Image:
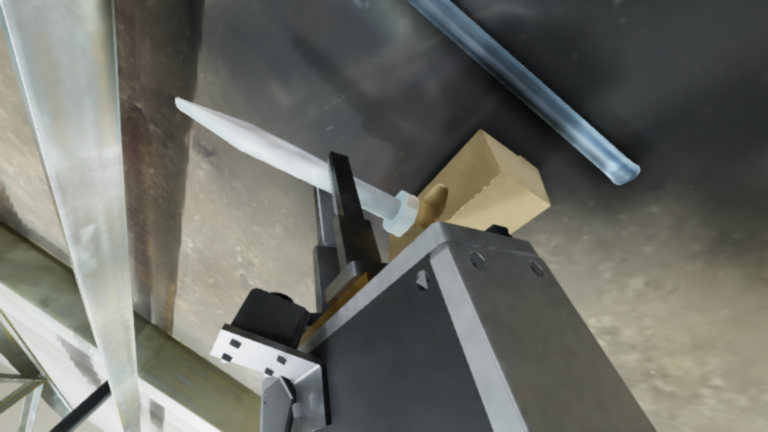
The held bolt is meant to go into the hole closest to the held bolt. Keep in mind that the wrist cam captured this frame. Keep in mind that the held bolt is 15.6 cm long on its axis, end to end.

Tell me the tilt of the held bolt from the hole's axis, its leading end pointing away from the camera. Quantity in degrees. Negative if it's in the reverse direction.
+1
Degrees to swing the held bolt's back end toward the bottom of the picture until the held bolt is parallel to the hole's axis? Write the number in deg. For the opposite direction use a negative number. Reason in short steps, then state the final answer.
Leading end at x=407, y=217
50 mm back along its center line: x=348, y=187
If it were straight, that would be at x=348, y=186
The difference has a component of 1.4 px toward the bottom of the picture
At about 1.45 px/mm, that's 1.4 / 1.45 = 1.0 mm
Its back end leans asin(1.0 / 50) = 1° that way, so its leading end points toward the top of the picture
=> -1
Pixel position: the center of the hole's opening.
x=430, y=206
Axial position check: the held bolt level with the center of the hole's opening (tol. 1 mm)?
No
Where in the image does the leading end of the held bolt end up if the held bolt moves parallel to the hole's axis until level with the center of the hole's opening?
x=420, y=223
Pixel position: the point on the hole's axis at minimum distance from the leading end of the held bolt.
x=417, y=199
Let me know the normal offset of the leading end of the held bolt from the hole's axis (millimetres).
15.2
